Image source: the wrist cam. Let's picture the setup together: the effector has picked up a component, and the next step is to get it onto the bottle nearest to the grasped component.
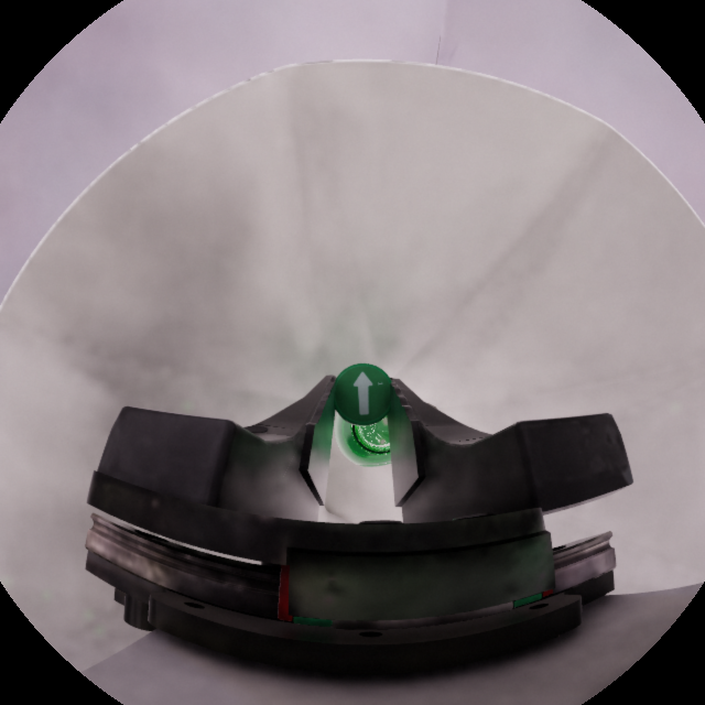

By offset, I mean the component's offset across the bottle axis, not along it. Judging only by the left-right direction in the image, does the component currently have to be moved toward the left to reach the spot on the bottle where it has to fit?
No
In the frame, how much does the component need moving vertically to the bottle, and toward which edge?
14.5 mm, toward the bottom edge
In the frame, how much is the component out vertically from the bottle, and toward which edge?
14.5 mm, toward the top edge
